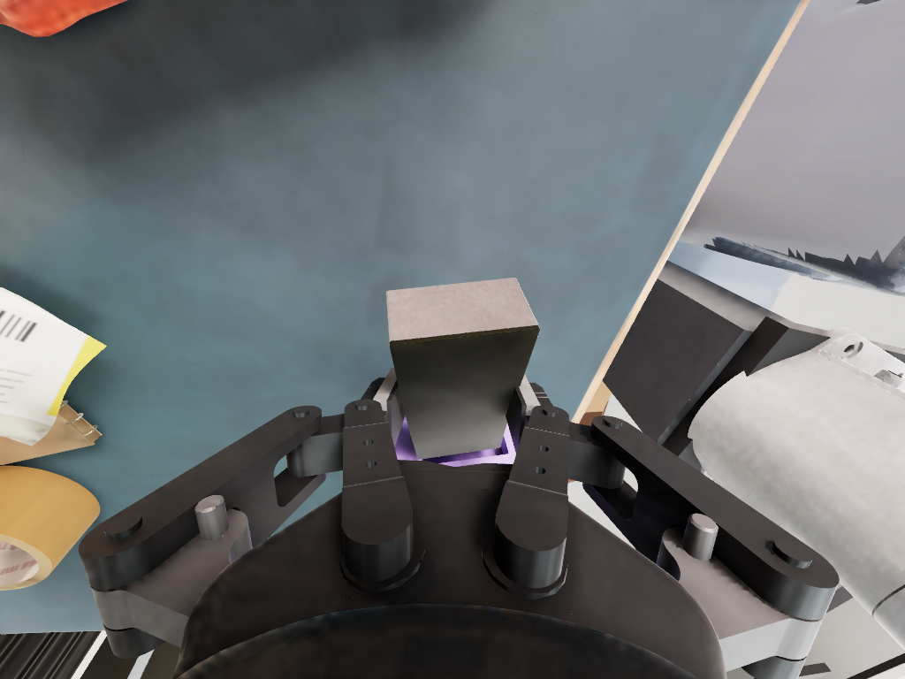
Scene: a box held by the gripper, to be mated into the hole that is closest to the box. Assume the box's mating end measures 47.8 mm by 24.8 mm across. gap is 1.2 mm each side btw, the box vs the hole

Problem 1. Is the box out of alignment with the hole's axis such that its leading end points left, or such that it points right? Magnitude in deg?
1° left
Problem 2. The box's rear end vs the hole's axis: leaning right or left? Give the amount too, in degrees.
1° right
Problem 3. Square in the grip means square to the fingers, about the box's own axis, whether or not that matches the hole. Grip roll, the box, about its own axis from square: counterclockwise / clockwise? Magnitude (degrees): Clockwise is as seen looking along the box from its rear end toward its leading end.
10° counterclockwise
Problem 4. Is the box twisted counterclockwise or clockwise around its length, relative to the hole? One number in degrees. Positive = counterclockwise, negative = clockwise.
+1
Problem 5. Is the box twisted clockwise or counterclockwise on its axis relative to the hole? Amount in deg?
1° counterclockwise
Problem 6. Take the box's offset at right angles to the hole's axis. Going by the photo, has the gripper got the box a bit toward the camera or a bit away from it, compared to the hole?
A bit away from the camera, 1.7 mm.
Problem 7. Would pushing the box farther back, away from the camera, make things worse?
Yes
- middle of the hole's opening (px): (462,436)
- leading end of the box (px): (456,432)
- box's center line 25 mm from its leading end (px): (456,415)
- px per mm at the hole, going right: 1.7
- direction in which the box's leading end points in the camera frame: [0.00, 0.60, 0.80]
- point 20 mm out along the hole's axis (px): (462,423)
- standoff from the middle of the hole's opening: 1.4 mm
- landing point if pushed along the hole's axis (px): (456,433)
